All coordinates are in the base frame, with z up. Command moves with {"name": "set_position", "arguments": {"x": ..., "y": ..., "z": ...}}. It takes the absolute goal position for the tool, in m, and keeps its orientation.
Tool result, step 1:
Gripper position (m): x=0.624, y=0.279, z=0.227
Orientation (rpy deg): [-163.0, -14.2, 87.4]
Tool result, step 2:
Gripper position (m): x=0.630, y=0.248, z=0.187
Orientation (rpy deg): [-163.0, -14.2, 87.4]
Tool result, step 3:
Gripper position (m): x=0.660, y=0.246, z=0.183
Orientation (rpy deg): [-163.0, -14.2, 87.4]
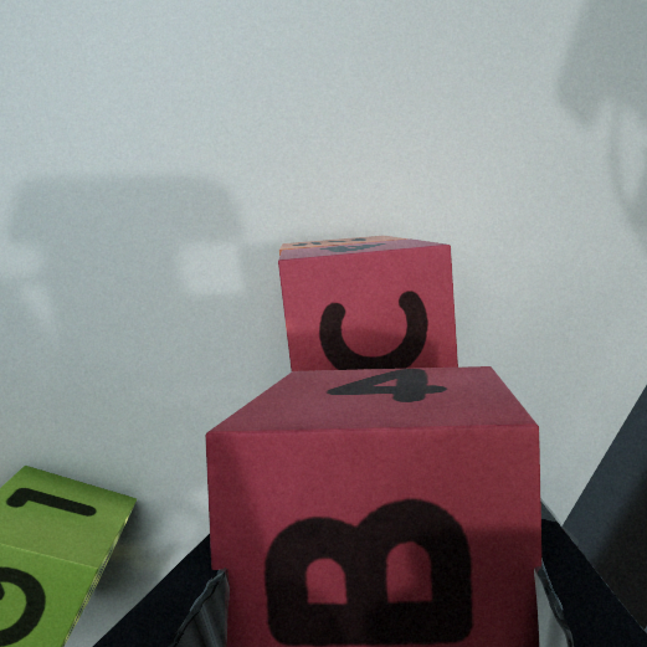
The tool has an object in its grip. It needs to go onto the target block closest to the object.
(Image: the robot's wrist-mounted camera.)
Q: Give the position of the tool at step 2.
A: x=0.630, y=0.248, z=0.187

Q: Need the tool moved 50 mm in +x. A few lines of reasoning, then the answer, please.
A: Now at x=0.660, y=0.246, z=0.183
Move by x=0.050, y=0.000, z=0.000
x: 0.660 + 0.050 = 0.710
y: 0.246 + 0.000 = 0.246
z: 0.183 + 0.000 = 0.183
So: {"name": "set_position", "arguments": {"x": 0.710, "y": 0.246, "z": 0.183}}

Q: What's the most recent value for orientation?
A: [-163.0, -14.2, 87.4]
